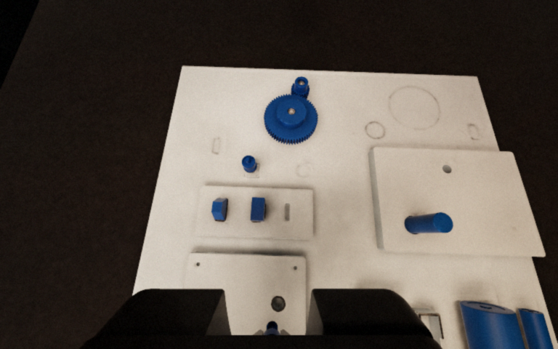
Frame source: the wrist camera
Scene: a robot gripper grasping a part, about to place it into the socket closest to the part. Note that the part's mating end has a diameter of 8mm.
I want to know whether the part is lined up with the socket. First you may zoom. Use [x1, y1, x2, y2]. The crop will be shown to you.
[230, 249, 330, 349]
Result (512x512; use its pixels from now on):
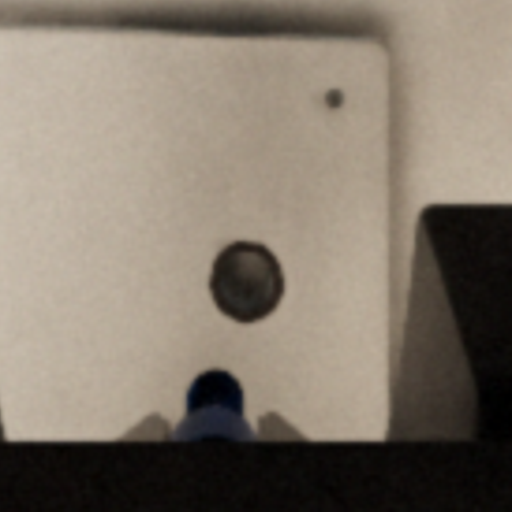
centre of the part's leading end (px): [214, 400]
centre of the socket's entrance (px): [246, 281]
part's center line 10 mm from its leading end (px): [213, 435]
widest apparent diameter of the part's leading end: 67 px
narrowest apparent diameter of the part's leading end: 57 px
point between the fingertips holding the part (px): [208, 447]
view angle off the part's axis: 21.6°
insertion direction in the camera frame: [-0.01, 0.29, 0.96]
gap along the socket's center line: 31.6 mm
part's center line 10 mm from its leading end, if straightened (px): [213, 433]
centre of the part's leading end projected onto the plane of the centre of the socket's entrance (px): [219, 319]
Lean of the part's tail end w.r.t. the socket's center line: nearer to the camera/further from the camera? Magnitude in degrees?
further, 1.1°
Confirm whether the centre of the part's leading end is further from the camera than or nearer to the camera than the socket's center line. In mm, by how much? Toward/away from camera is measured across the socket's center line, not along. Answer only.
further, 5.8 mm
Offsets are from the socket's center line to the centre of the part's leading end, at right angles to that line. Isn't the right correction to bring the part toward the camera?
Yes
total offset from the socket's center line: 7.3 mm
